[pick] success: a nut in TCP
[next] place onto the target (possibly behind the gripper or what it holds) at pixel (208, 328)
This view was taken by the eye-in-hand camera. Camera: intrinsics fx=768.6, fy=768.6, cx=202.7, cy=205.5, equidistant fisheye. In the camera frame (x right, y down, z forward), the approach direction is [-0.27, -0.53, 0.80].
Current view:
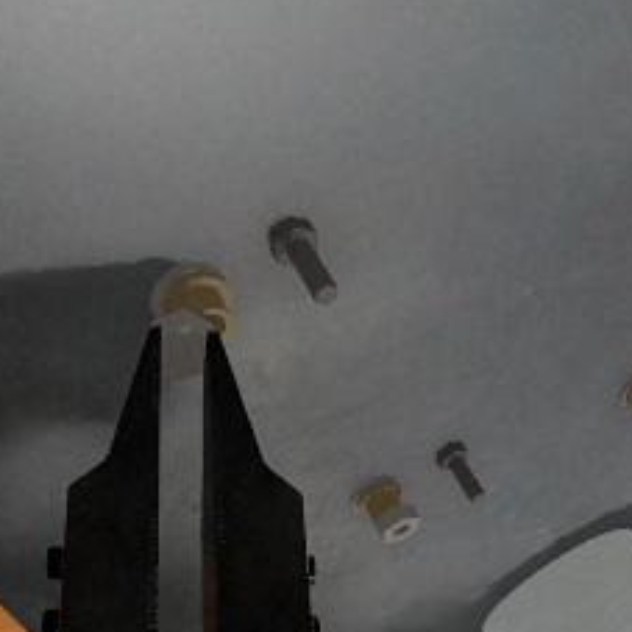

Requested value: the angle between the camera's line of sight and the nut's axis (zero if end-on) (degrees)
38.4
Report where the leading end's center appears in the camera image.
[181, 337]
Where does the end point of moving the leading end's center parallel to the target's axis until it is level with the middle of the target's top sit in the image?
[178, 326]
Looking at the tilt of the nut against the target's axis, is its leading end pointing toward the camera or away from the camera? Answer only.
away
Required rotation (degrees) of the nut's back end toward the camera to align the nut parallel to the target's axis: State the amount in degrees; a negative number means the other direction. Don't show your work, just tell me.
-8.1
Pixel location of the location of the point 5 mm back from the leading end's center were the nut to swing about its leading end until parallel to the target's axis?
[188, 355]
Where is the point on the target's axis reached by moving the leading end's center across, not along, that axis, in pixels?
[212, 338]
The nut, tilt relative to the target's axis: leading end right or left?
right
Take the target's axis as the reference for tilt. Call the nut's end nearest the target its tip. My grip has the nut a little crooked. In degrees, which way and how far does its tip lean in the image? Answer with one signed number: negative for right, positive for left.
-11.3°
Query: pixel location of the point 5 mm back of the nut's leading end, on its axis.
[182, 354]
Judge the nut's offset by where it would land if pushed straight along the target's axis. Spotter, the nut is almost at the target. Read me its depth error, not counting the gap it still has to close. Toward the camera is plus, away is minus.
+3 mm
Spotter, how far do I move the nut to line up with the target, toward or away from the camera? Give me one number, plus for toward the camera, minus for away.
-3 mm
